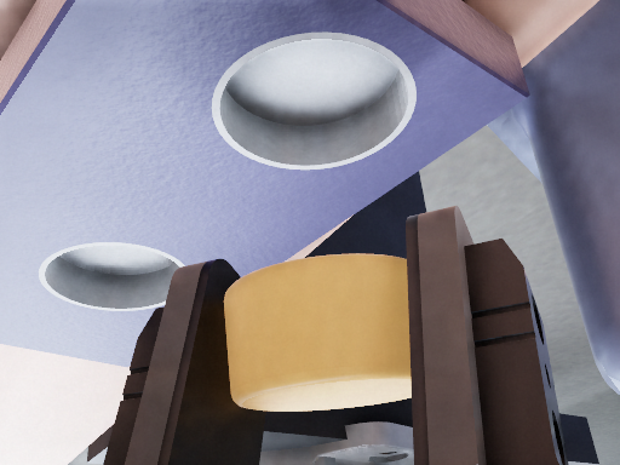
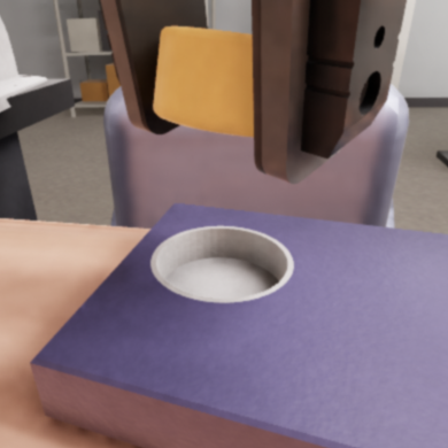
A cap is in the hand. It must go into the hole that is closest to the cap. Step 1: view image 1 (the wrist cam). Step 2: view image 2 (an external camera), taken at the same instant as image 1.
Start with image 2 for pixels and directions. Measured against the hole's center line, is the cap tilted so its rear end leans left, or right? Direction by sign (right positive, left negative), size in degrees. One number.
+9

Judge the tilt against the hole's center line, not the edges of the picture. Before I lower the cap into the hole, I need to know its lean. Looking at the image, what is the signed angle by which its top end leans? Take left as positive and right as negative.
-9°

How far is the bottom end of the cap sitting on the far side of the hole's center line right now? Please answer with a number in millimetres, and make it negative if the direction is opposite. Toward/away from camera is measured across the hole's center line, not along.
0

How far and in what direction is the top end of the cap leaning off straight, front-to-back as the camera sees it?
5° away from the camera
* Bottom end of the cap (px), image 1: [328, 285]
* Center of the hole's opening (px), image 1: [314, 109]
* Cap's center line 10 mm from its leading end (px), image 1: [334, 352]
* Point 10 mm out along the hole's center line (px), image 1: [319, 155]
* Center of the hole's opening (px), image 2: [221, 258]
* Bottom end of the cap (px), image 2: [225, 122]
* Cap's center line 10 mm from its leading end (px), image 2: [234, 71]
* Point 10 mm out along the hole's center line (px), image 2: [221, 222]
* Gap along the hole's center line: 34 mm
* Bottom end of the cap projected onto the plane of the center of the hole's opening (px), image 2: [224, 259]
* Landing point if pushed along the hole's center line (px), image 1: [311, 111]
